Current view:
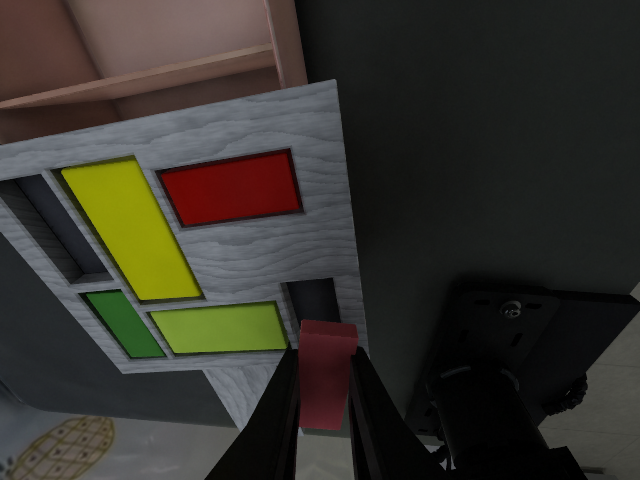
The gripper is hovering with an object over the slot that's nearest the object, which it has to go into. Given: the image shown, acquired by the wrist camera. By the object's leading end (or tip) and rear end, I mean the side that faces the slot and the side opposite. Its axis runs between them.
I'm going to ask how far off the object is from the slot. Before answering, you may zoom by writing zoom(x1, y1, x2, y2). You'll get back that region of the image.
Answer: zoom(220, 220, 410, 410)
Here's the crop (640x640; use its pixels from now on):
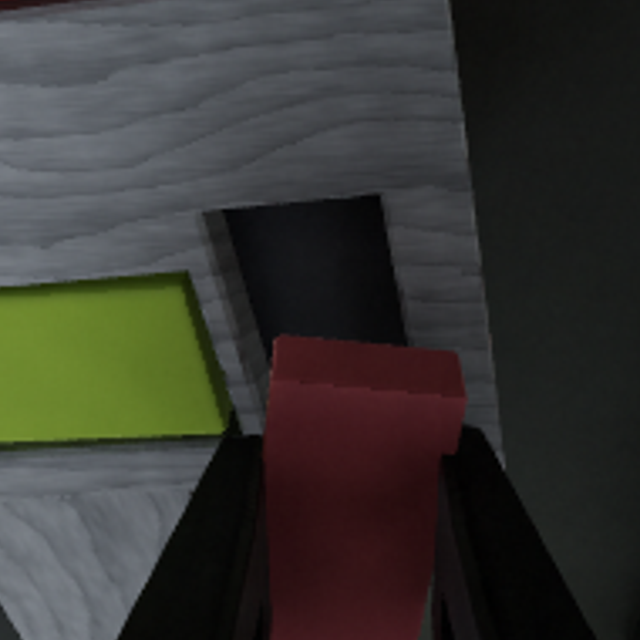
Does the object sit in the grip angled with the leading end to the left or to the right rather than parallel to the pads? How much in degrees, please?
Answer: 0°
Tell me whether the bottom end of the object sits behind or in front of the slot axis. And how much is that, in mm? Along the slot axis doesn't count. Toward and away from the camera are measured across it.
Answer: 2.5 mm behind
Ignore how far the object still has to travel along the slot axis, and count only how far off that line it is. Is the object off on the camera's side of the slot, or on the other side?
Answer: the other side
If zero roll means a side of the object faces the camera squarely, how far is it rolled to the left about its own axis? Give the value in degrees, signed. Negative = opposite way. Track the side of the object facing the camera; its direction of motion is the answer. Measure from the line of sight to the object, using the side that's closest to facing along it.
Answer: -7
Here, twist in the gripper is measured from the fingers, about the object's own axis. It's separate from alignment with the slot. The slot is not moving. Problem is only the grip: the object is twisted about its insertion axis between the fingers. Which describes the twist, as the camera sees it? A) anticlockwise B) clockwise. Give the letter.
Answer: B
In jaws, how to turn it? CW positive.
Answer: -7°
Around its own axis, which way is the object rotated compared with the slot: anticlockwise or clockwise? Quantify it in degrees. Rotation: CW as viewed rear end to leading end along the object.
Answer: 16° clockwise
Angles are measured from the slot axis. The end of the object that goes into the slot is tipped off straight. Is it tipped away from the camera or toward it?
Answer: away
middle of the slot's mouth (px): (323, 344)
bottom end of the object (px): (343, 501)
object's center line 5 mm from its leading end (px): (343, 539)
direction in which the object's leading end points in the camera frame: [0.00, -0.34, 0.94]
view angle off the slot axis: 48°
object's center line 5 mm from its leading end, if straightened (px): (340, 545)
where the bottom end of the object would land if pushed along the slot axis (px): (351, 361)
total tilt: 11°
